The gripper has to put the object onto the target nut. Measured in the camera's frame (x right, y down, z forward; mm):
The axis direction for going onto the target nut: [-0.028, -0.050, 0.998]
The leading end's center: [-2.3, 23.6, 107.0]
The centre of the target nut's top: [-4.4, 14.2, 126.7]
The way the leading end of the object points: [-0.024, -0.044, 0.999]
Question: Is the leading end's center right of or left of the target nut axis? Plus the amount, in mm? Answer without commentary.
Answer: 1.5 mm right
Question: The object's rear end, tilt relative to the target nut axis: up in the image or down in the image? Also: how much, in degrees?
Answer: 0 degrees
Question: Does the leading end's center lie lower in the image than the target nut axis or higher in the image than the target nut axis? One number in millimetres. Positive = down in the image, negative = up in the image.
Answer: 8.4
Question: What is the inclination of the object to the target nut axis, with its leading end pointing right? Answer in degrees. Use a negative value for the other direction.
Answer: 0
